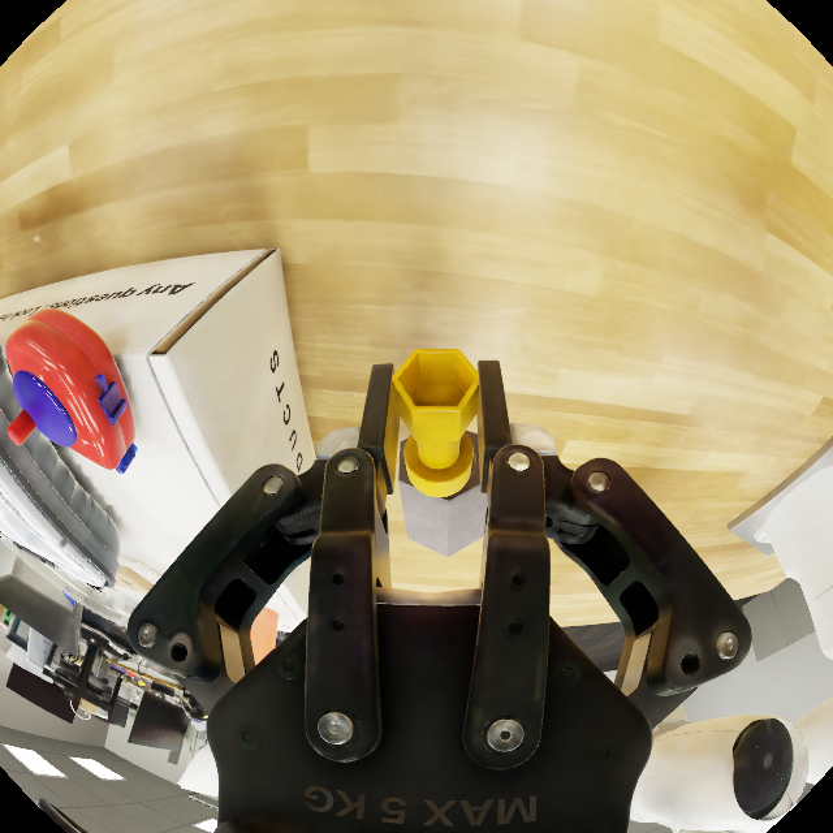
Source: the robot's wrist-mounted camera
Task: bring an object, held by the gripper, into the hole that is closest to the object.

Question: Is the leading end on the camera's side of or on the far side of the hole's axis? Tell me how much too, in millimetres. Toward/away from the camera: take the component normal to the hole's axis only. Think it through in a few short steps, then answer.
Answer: Leading end at [439, 468], hole at [445, 458]
Gap along the axis ≈ 7.3 mm
Pushed straight in, it lands at [439, 478]
Its miss has a component of 19.9 px towards the camera
Scale that way ≈ 1.59 px/mm
Offset = 19.9 / 1.59 = 12.5 mm
So: 12.5 mm to the camera's side
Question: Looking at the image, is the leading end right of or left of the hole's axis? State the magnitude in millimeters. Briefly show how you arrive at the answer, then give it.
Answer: Leading end at [439, 468], hole at [445, 458]
Gap along the axis ≈ 7.3 mm
Pushed straight in, it lands at [439, 478]
Its miss has a component of 6.6 px left
Scale that way ≈ 2.09 px/mm
Offset = 6.6 / 2.09 = 3.2 mm
So: 3.2 mm left
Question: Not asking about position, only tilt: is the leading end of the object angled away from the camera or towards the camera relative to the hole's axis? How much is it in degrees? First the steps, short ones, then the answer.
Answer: If it were straight, the object would be seen about 40° from end-on
It's seen about 25° from end-on
Its back end leans 40 - 25 = 15° towards the camera, so its leading end points away from the camera
So: 15 degrees away
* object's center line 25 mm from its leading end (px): [438, 441]
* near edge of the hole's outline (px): [446, 482]
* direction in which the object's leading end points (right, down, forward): [0.06, 0.54, 0.84]
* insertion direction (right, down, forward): [0.06, 0.74, 0.66]
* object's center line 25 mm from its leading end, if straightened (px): [437, 428]
